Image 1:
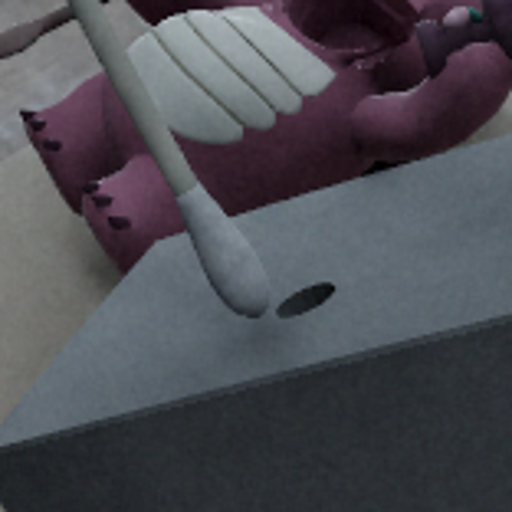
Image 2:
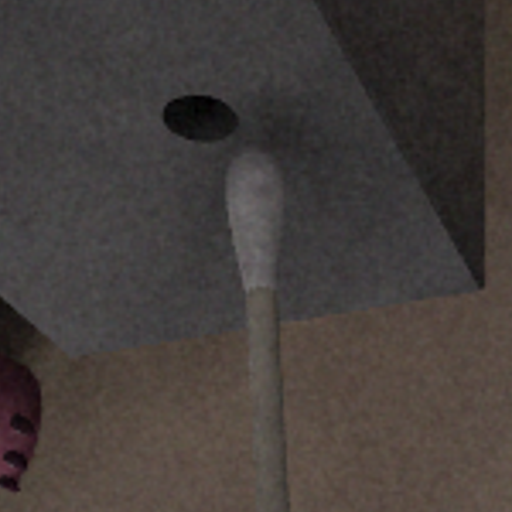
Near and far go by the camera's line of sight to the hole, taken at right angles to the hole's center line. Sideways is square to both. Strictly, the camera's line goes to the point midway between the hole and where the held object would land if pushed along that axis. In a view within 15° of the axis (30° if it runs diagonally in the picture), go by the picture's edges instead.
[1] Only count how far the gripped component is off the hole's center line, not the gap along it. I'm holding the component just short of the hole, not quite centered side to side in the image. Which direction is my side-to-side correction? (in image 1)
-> Rightward.
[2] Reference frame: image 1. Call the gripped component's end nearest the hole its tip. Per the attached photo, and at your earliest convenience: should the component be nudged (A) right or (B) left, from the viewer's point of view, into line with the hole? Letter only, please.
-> A
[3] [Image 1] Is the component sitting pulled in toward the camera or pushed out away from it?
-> Pulled in toward the camera, 1.5 mm.
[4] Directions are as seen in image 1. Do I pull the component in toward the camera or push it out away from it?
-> Push it out away from the camera, 1.5 mm.
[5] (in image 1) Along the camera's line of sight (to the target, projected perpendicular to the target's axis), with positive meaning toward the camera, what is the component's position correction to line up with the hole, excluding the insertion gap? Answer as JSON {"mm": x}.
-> {"mm": -1.5}
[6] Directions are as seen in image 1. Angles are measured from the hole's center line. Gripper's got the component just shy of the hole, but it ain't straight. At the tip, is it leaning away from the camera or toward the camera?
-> Away
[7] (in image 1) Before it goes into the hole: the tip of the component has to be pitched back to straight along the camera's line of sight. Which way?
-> Toward the lens
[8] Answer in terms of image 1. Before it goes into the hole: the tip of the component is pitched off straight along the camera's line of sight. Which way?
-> Away from the lens
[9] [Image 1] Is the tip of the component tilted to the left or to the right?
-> The tip is tilted to the right.
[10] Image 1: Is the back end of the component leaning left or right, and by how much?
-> Left, 5°
